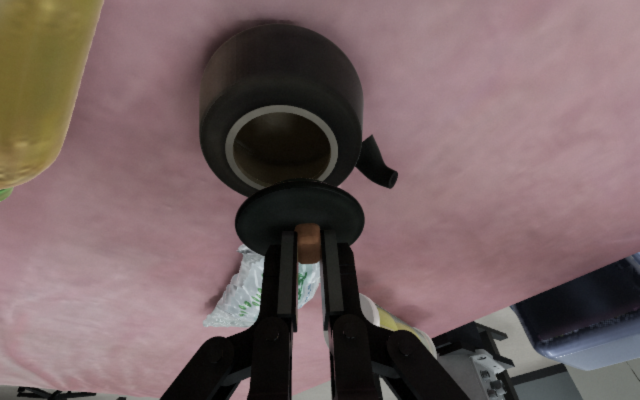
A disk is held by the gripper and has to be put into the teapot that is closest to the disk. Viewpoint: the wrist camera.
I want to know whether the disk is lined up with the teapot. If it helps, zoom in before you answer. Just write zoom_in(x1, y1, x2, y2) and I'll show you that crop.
zoom_in(190, 70, 460, 340)
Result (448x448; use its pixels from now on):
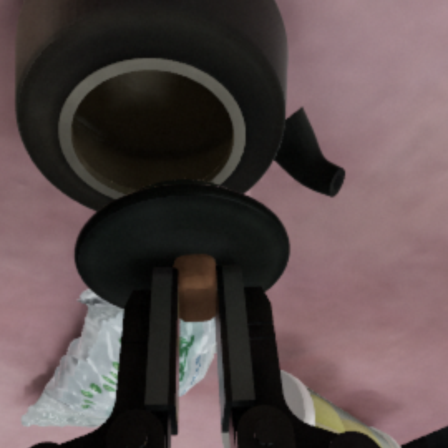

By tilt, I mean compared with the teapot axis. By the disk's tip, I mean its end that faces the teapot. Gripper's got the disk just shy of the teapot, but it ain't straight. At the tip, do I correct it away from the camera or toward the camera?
Away

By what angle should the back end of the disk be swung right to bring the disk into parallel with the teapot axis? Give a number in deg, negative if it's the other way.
0

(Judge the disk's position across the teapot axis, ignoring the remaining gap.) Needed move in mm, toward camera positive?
11 mm

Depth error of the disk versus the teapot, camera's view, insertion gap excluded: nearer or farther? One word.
farther

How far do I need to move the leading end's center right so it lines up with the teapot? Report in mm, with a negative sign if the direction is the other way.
-9

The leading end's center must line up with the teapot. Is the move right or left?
Left
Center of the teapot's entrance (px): (153, 141)
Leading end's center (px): (182, 228)
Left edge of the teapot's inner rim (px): (70, 141)
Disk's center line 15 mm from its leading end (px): (184, 269)
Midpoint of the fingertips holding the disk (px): (197, 306)
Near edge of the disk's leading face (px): (184, 178)
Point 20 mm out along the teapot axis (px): (152, 185)
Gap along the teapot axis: 26 mm
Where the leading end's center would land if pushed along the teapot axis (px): (180, 169)
